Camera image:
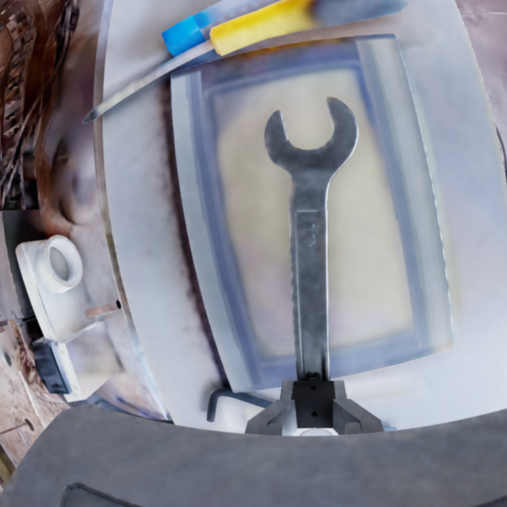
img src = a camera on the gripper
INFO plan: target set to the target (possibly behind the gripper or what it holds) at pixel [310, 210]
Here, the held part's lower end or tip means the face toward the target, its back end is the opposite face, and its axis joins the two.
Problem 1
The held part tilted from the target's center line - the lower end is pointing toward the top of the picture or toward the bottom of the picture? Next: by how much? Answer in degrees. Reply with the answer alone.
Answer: up, 4°
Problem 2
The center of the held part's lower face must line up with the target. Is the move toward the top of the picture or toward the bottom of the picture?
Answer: up
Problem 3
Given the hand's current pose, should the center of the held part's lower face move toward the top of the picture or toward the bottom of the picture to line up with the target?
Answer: up
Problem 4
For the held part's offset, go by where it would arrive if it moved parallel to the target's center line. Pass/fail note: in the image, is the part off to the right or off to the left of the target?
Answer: Off to the right
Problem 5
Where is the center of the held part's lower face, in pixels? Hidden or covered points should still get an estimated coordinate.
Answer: (313, 305)
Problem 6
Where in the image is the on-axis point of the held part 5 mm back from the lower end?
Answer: (313, 309)
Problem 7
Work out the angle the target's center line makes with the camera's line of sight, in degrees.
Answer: 1°
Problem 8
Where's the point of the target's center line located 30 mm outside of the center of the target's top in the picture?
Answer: (310, 209)
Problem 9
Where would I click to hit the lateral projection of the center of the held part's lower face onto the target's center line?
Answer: (310, 209)
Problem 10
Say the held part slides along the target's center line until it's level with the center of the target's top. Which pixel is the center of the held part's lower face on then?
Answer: (312, 290)
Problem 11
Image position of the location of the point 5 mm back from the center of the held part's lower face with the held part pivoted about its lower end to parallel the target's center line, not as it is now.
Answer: (313, 308)
